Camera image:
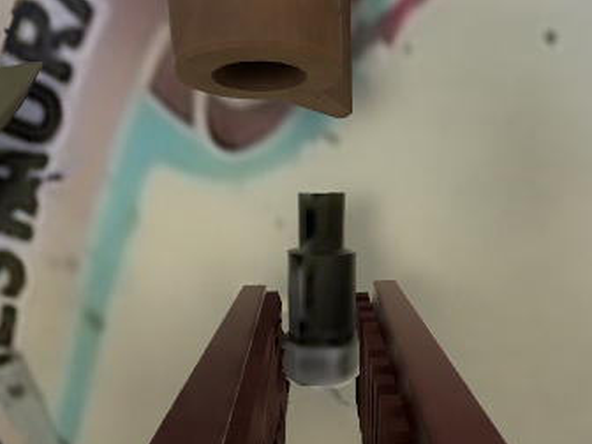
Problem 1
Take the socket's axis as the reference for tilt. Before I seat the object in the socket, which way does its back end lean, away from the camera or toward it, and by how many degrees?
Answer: Away from the camera, by 5.7 degrees.
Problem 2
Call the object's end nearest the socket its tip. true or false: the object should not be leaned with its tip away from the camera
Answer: false
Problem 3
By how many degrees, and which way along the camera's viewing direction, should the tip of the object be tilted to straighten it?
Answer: 5.7° away from the camera
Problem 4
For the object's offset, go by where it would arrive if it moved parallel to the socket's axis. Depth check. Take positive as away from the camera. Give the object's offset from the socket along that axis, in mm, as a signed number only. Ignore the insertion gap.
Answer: +1.4
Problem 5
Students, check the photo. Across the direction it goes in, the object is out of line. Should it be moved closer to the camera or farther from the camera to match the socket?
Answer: Closer
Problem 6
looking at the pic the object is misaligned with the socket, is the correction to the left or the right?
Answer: to the left
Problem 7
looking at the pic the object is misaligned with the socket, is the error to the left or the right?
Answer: to the right
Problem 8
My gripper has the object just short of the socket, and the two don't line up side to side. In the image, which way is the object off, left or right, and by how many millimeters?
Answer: Right, 7.7 mm
